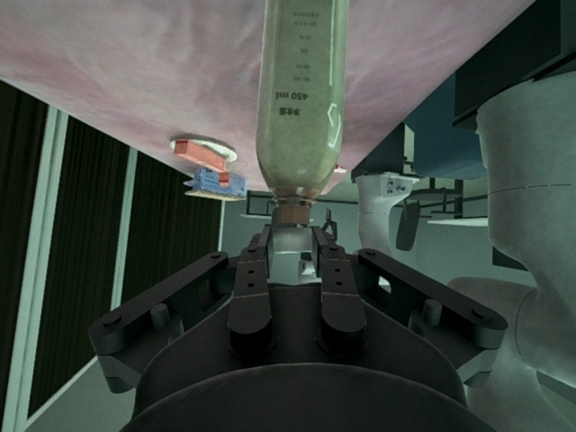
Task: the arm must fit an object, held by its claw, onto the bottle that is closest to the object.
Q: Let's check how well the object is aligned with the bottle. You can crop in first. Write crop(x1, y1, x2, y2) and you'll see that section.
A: crop(250, 200, 350, 300)
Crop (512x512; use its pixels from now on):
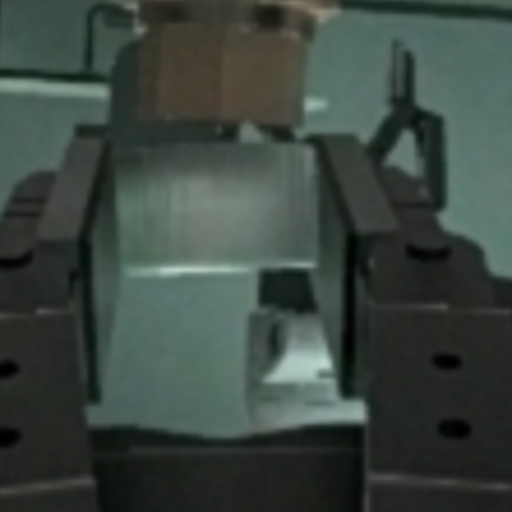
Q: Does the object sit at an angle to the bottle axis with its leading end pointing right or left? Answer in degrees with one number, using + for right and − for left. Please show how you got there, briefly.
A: Leading end at (215, 154)
10 mm back along its center line: (218, 224)
If it were straight, that would be at (210, 224)
The difference has a component of 7.8 px right
At about 7.05 px/mm, that's 7.8 / 7.05 = 1.1 mm
Its back end leans asin(1.1 / 10) = 6° that way, so its leading end points left
Answer: -6
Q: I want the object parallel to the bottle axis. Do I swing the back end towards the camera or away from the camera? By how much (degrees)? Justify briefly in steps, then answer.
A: If it were straight, the object would be seen about 90° from end-on
It's seen about 84° from end-on
Its back end leans 90 - 84 = 6° towards the camera, so its leading end points away from the camera
Answer: away, 6°
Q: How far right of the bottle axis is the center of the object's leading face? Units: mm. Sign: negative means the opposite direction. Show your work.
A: Leading end at (215, 154), bottle at (219, 123)
Gap along the axis ≈ 4.4 mm
Pushed straight on, it lands at (217, 123)
Its miss has a component of 2.2 px left
Scale that way ≈ 7.03 px/mm
Offset = 2.2 / 7.03 = 0.3 mm
Answer: -0.3
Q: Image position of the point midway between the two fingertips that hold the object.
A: (214, 214)
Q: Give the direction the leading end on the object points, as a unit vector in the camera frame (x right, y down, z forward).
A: [-0.04, -0.98, 0.18]
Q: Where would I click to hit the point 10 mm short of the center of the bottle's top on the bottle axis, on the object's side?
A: (214, 194)
